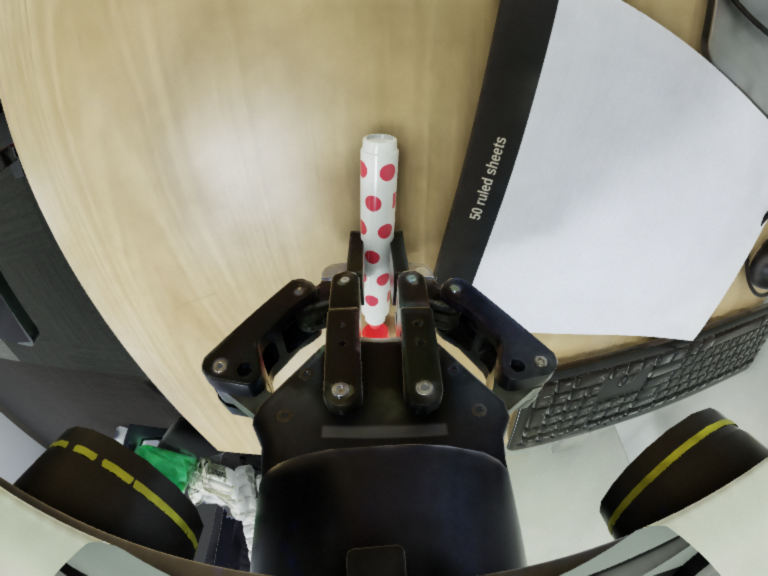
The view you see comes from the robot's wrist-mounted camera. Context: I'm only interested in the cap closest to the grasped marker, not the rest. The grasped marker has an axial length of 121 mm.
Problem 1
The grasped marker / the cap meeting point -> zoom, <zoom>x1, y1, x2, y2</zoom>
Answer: <zoom>330, 260, 430, 360</zoom>
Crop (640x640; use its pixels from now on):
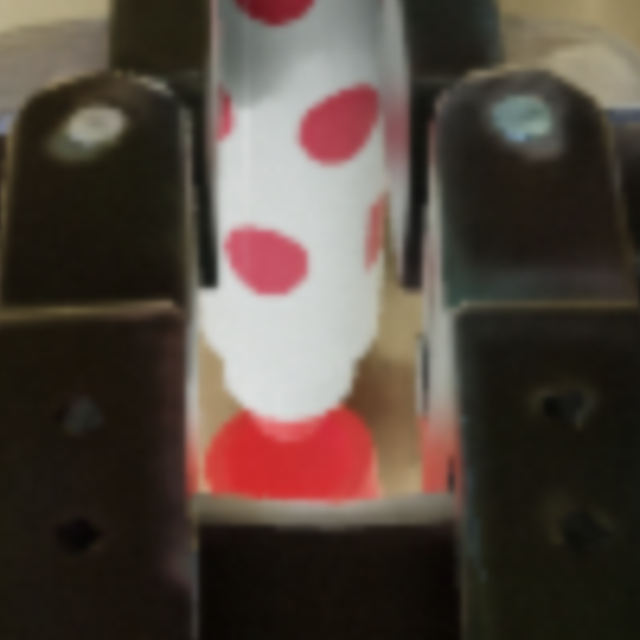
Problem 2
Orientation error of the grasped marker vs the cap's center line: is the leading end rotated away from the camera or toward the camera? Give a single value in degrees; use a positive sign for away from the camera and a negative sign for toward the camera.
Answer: +2
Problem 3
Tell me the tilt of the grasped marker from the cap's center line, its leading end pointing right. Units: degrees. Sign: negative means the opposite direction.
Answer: -9
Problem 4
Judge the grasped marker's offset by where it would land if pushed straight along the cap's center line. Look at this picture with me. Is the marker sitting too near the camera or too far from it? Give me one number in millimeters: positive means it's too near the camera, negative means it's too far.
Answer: -1.7 mm
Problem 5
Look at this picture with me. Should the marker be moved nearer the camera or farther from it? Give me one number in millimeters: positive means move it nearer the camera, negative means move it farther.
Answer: +1.7 mm
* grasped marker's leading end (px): [287, 424]
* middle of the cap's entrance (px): [288, 459]
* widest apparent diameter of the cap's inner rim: 132 px
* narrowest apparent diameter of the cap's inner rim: 97 px
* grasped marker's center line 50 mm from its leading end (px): [296, 31]
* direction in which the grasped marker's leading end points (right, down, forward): [-0.03, 0.75, 0.67]
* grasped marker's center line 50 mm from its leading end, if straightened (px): [206, 33]
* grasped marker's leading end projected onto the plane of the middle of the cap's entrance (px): [291, 445]
